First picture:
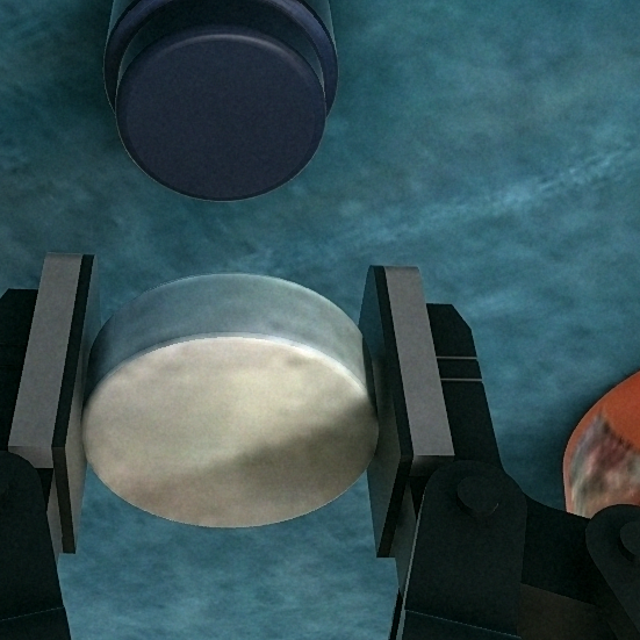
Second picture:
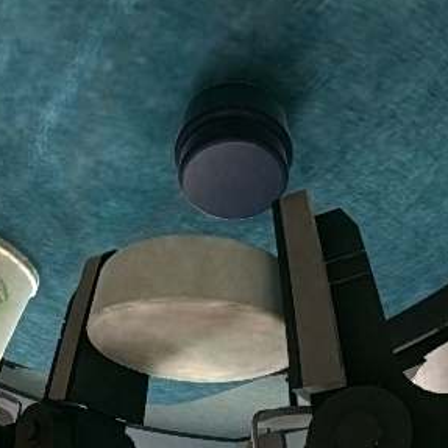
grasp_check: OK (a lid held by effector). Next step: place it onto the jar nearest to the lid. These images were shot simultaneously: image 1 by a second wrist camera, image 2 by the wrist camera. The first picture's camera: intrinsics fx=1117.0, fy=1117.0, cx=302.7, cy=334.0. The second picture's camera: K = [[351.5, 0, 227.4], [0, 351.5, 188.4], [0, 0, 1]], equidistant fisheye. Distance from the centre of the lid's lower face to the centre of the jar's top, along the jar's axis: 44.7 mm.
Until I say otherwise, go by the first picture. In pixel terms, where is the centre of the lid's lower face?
(231, 374)
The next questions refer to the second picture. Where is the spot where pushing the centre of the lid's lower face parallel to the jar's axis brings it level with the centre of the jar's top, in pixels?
(210, 159)
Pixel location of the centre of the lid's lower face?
(198, 296)
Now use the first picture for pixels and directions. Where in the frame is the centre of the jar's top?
(221, 123)
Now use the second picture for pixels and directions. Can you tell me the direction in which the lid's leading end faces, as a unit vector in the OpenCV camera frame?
[0.01, -0.68, 0.74]
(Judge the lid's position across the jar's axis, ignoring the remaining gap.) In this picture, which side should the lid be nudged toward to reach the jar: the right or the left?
It should be nudged toward the right.
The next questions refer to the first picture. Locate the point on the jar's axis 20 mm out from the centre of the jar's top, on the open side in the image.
(220, 201)
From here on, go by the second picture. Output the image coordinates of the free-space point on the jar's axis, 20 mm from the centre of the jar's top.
(233, 234)
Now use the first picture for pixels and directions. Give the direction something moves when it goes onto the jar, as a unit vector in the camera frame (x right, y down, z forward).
[-0.04, -0.71, 0.70]
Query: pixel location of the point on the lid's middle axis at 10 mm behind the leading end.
(230, 428)
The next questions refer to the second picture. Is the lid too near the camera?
Yes
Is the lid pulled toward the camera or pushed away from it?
pulled
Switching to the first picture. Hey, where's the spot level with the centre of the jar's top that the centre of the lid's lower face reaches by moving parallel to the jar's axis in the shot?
(231, 180)
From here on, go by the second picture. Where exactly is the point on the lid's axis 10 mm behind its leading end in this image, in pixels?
(196, 341)
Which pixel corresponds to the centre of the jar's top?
(233, 184)
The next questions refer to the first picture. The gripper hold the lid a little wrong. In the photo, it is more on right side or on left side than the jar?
Right side
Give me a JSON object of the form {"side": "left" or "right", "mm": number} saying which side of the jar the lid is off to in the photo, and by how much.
{"side": "right", "mm": 1.7}
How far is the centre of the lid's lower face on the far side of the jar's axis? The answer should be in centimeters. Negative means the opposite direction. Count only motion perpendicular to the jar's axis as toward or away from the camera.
+1.15
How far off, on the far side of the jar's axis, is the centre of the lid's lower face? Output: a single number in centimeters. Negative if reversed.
+1.15
